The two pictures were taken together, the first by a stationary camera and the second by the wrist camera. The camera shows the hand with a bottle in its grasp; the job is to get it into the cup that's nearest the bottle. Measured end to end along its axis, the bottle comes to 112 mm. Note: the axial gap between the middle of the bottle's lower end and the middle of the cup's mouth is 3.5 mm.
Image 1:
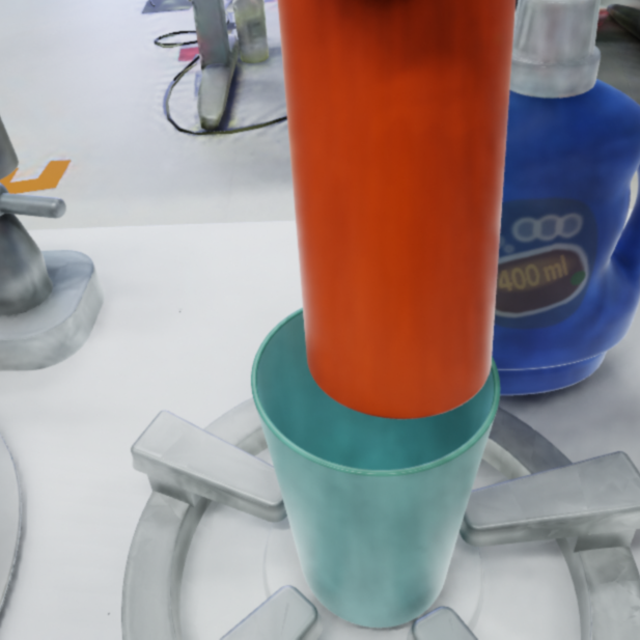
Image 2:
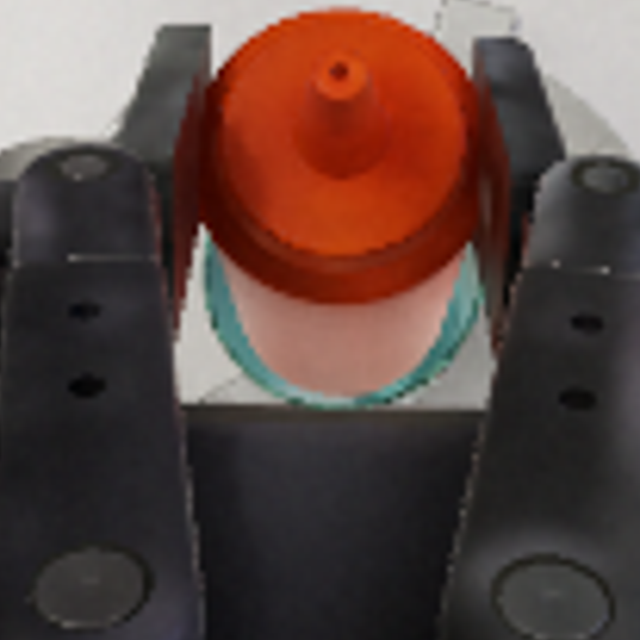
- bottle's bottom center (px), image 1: (396, 358)
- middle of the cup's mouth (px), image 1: (372, 370)
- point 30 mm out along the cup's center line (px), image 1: (371, 248)
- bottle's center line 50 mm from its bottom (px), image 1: (394, 112)
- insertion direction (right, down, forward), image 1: [0.09, 0.82, 0.57]
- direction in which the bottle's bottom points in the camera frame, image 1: [0.10, 0.87, 0.49]
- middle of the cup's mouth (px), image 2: (342, 264)
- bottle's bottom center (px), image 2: (342, 289)
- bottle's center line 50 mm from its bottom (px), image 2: (341, 220)
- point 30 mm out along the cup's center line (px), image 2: (323, 229)
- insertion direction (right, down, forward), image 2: [0.08, 0.34, 0.94]
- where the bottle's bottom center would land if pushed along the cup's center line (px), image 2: (344, 293)
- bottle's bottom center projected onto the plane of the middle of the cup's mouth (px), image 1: (396, 370)
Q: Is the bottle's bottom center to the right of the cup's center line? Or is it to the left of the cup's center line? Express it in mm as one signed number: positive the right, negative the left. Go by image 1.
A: +4.8
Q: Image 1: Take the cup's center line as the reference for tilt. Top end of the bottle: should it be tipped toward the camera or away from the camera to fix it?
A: toward
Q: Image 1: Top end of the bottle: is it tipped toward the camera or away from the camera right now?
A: away
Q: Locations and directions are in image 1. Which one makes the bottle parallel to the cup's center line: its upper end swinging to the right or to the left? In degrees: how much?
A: right, 1°
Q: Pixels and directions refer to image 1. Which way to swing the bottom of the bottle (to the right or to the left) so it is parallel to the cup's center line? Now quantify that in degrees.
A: left, 1°
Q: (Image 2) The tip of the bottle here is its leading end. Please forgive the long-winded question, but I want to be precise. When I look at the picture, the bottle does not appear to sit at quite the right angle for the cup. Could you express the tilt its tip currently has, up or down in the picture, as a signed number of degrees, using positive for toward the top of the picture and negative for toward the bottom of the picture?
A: -2°
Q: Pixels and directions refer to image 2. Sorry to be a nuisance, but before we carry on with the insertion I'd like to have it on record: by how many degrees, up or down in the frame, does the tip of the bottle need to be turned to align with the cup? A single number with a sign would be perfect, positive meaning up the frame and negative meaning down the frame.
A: +2°
